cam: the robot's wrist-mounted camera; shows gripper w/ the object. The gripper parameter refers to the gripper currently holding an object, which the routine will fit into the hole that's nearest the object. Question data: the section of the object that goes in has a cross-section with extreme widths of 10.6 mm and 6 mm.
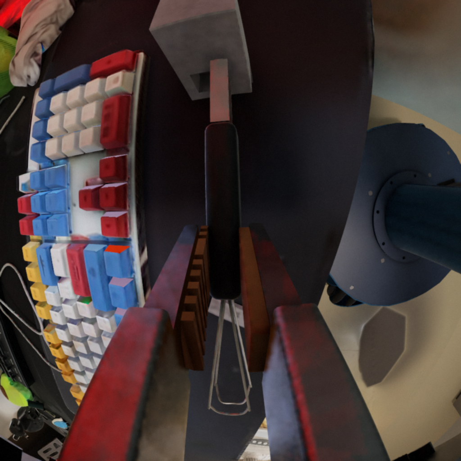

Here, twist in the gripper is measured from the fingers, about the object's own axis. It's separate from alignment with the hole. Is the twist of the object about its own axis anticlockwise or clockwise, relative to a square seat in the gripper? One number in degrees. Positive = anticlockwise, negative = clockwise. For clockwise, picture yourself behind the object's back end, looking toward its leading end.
+7
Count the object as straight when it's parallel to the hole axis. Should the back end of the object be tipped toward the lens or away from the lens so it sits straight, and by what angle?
Toward the lens, 6°
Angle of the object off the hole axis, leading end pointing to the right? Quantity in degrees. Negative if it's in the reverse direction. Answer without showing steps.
-1
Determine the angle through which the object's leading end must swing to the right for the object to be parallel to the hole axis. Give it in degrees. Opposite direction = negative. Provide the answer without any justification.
+1
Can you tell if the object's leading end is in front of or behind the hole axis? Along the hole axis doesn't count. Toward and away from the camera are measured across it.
In front
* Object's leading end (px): (220, 67)
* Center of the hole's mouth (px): (203, 82)
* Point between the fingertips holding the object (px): (224, 247)
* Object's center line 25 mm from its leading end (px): (222, 123)
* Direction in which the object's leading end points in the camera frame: [-0.03, -1.00, -0.03]
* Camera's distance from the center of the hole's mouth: 10.9 cm
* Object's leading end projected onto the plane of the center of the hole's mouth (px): (220, 55)
